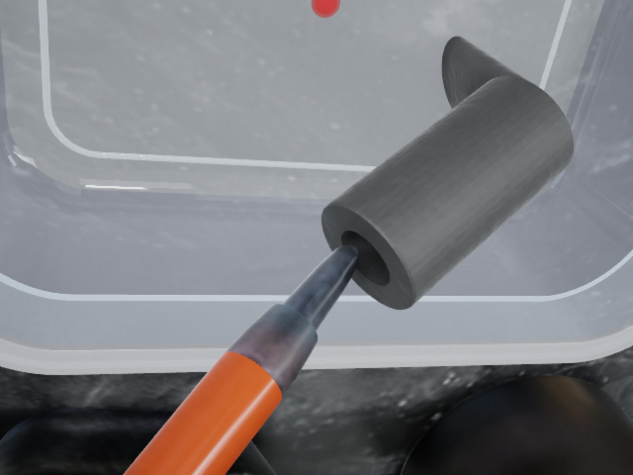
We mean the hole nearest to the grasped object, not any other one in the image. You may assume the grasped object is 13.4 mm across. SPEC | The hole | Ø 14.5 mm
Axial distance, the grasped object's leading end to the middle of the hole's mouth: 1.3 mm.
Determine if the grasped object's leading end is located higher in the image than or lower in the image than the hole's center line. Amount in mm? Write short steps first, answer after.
Leading end at [353, 249], hole at [365, 258]
Gap along the axis ≈ 1.3 mm
Pushed straight in, it lands at [357, 245]
Its miss has a component of 14.6 px toward the top of the picture
Scale that way ≈ 4.77 px/mm
Offset = 14.6 / 4.77 = 3.1 mm
Answer: 3.1 mm higher

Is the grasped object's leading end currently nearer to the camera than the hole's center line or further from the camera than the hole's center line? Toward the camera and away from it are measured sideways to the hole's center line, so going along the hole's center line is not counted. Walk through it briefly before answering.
Leading end at [353, 249], hole at [365, 258]
Gap along the axis ≈ 1.3 mm
Pushed straight in, it lands at [357, 245]
Its miss has a component of 2.7 px nearer to the camera
Scale that way ≈ 1.88 px/mm
Offset = 2.7 / 1.88 = 1.4 mm
Answer: Nearer

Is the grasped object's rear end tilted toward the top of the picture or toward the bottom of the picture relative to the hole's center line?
Down

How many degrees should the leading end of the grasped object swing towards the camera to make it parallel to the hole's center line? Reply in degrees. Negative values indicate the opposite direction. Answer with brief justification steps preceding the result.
If it were straight, the grasped object would be seen about 67° from end-on
It's seen about 54° from end-on
Its rear end leans 67 - 54 = 13° nearer to the camera, so its leading end points further from the camera
Answer: 13
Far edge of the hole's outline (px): [354, 266]
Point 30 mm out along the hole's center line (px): [256, 348]
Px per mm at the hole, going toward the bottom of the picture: 4.8
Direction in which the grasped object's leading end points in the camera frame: [0.53, -0.63, 0.57]
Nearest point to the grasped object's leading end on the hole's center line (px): [360, 262]
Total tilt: 17°
